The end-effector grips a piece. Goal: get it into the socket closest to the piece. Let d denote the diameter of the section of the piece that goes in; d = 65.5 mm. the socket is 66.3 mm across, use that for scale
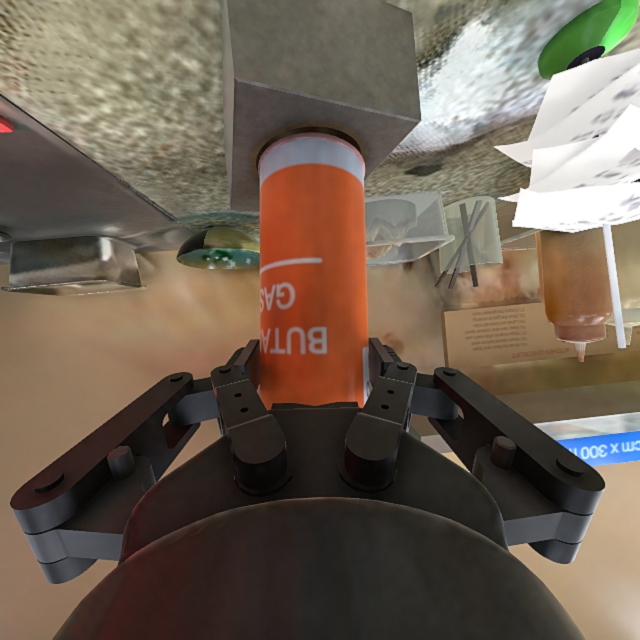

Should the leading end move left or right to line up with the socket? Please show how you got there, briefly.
Leading end at (312, 173), socket at (309, 166)
Gap along the axis ≈ 6.5 mm
Pushed straight in, it lands at (311, 163)
Its miss has a component of 1.9 px right
Scale that way ≈ 1.58 px/mm
Offset = 1.9 / 1.58 = 1.2 mm
=> Left
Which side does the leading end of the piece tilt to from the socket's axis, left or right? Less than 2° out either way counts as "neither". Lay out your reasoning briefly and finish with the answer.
Leading end at (312, 173)
50 mm back along its center line: (313, 252)
If it were straight, that would be at (319, 253)
The difference has a component of 6.2 px left
At about 1.61 px/mm, that's 6.2 / 1.61 = 3.9 mm
Its rear end leans asin(3.9 / 50) = 4° that way, so its leading end points right
=> Right
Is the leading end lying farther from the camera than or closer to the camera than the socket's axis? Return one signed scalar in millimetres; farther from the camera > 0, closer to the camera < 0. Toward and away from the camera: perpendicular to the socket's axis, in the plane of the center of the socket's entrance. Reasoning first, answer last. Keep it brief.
Leading end at (312, 173), socket at (309, 166)
Gap along the axis ≈ 6.5 mm
Pushed straight in, it lands at (311, 163)
Its miss has a component of 2.7 px closer to the camera
Scale that way ≈ 0.96 px/mm
Offset = 2.7 / 0.96 = 2.8 mm
=> -2.8
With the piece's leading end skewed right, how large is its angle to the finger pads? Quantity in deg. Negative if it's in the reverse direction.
0
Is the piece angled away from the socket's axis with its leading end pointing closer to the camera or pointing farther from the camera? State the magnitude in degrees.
Farther, 5°
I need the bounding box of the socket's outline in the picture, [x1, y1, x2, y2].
[255, 126, 361, 192]
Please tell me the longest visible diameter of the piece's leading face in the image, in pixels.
107 px
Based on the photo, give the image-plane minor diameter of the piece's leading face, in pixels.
71 px
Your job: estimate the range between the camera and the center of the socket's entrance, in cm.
18.6 cm
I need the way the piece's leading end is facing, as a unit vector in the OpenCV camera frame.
[-0.02, -1.00, 0.06]
